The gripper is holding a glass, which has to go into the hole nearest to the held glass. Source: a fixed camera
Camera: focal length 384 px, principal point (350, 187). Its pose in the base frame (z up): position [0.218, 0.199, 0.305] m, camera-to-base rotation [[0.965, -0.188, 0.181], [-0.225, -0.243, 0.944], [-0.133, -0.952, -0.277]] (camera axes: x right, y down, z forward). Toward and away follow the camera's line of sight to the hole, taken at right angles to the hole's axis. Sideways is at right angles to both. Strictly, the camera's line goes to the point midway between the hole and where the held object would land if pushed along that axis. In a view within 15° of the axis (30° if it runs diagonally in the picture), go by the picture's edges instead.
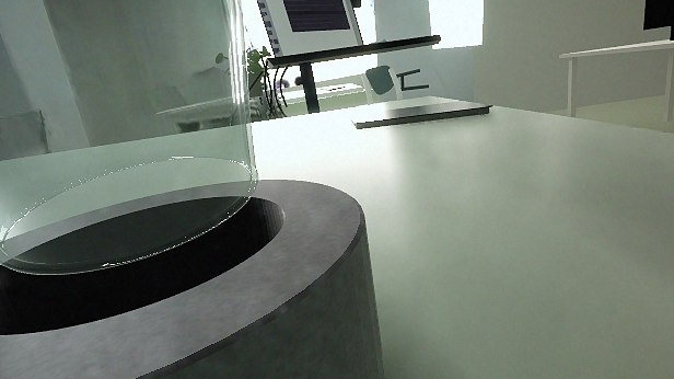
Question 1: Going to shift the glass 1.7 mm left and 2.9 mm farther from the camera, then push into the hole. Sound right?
Not yet. That move goes the wrong way. Swing the glass's tail end 3° right and 10° farther from the camera, pivoting on its leading end. Shift the glass 1.7 mm left and 2.9 mm closer to the camera. Then push it straight in.
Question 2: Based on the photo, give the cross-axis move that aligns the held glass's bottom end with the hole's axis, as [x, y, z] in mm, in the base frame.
[-0.7, -3.3, 0.0]
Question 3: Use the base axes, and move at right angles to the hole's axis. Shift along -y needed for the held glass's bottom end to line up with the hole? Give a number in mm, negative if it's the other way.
3.3
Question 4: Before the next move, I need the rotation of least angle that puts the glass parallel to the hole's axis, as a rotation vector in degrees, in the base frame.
[-10, 0, 0]
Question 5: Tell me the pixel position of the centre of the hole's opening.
(144, 242)
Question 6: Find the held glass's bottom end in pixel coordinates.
(141, 201)
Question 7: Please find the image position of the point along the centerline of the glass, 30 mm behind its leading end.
(87, 52)
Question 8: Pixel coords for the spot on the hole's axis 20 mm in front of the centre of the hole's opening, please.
(115, 148)
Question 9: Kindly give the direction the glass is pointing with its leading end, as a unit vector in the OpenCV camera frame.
[0.09, 0.90, 0.44]
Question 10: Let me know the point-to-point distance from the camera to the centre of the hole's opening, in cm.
9.2 cm
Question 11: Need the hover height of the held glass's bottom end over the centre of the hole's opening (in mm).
8.0 mm
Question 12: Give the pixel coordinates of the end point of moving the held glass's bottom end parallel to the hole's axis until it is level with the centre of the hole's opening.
(152, 235)
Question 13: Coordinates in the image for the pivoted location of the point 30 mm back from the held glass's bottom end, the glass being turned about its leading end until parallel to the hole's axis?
(97, 52)
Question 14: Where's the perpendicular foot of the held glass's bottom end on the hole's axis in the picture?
(133, 206)
